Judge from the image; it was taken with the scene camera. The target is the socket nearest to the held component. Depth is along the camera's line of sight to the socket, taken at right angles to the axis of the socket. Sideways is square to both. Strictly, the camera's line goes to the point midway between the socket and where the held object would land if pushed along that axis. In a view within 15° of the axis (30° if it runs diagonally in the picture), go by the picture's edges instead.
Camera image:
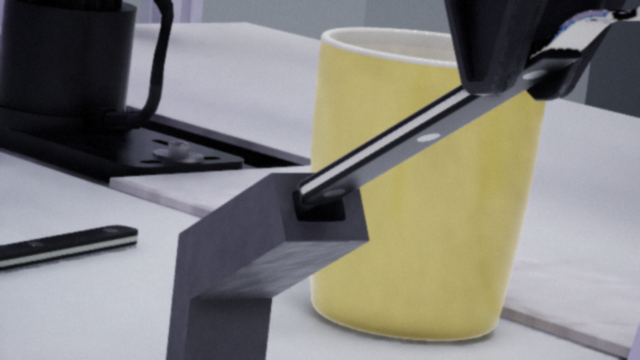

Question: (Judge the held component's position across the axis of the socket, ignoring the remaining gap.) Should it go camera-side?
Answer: No.
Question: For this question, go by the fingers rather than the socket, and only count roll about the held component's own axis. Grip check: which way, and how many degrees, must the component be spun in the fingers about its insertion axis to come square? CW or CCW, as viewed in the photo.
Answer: CW 3°
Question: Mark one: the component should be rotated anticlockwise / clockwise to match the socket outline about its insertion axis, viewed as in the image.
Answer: clockwise
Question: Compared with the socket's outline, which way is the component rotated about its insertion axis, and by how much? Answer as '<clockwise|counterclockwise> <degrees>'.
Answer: counterclockwise 2
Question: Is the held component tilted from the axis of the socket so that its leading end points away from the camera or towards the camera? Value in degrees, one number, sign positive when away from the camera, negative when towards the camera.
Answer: 0
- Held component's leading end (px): (309, 197)
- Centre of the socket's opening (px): (319, 206)
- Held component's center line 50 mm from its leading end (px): (408, 138)
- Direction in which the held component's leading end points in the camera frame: [-0.53, 0.32, 0.79]
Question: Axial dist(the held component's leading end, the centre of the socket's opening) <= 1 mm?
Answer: Yes
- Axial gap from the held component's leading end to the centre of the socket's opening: 0 mm
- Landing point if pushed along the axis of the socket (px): (308, 197)
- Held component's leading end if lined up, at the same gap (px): (319, 205)
